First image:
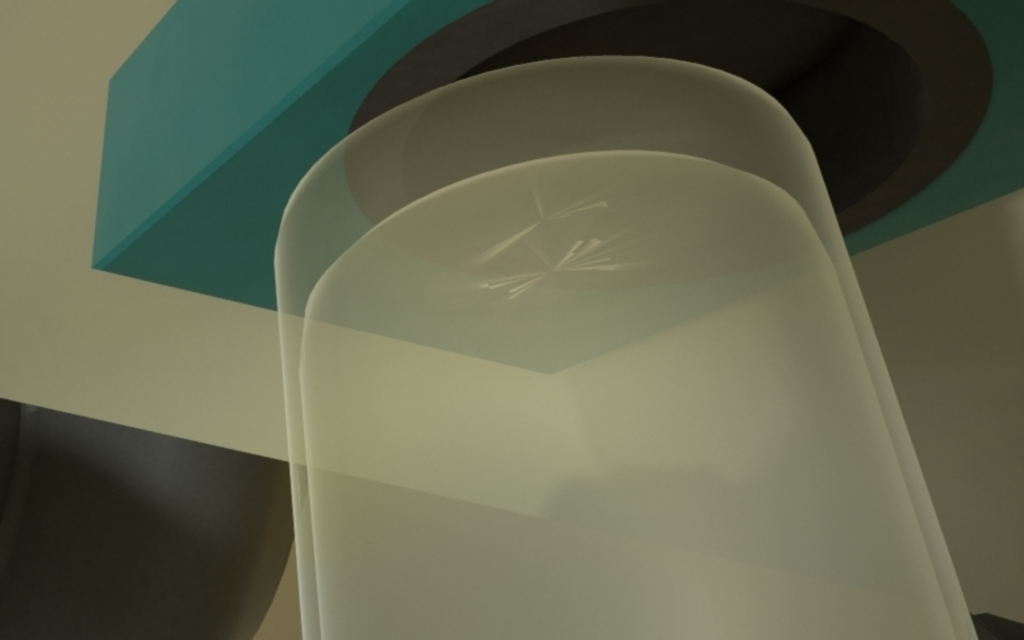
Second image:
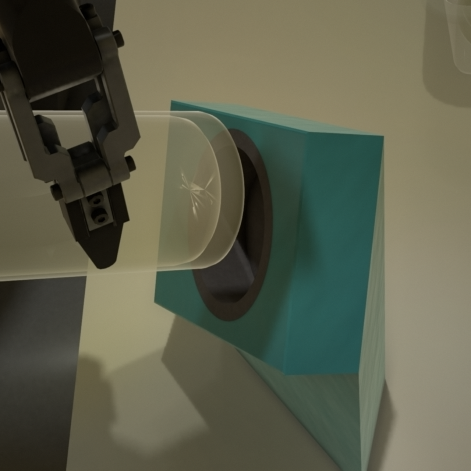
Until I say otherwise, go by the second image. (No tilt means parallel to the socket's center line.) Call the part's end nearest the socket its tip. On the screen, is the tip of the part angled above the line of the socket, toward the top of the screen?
Yes
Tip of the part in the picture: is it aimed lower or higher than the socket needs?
higher
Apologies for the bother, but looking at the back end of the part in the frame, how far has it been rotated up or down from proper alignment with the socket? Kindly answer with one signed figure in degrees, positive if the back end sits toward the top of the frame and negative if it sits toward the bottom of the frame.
-3.2°
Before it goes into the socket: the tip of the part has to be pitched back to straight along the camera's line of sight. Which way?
Toward the lens
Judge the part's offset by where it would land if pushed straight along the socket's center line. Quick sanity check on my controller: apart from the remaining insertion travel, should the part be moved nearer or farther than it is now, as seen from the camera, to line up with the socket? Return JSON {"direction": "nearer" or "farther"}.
{"direction": "nearer"}
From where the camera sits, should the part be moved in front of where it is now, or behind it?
in front
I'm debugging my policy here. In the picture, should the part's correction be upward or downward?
Downward
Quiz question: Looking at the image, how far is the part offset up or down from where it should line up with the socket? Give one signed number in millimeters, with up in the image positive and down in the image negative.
+13.8 mm
